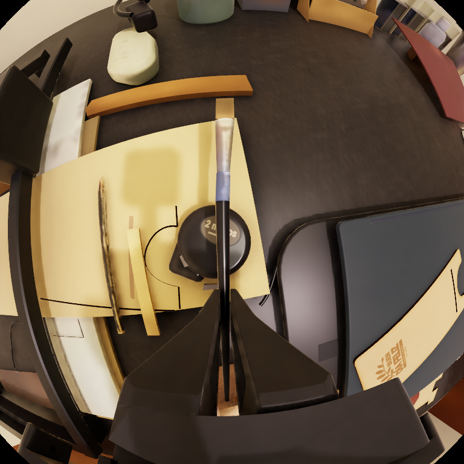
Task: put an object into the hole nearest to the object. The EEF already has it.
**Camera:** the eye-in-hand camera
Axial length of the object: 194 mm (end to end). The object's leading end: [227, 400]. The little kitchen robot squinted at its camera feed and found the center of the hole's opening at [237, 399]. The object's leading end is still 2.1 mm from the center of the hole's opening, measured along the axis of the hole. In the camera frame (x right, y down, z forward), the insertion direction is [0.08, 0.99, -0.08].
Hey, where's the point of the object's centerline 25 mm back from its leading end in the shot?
[226, 372]
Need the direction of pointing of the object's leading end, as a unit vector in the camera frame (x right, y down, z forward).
[0.01, 1.00, -0.03]
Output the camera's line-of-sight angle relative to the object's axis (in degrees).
46
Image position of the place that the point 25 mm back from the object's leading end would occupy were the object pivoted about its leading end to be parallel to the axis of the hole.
[223, 371]
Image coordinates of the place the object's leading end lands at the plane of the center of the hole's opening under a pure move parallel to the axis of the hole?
[227, 402]
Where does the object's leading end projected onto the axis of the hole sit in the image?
[237, 396]
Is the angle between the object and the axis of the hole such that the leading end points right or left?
Left
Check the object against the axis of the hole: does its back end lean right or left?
Right
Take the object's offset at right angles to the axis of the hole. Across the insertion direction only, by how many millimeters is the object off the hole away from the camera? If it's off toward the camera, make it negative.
-2.3 mm
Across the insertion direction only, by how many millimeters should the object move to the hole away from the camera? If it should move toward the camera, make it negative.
+2.3 mm
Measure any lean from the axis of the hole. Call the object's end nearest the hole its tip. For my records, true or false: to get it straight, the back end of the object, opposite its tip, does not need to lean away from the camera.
False
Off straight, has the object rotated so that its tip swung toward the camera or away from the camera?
Away from the camera
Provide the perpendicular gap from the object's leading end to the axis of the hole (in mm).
7.2
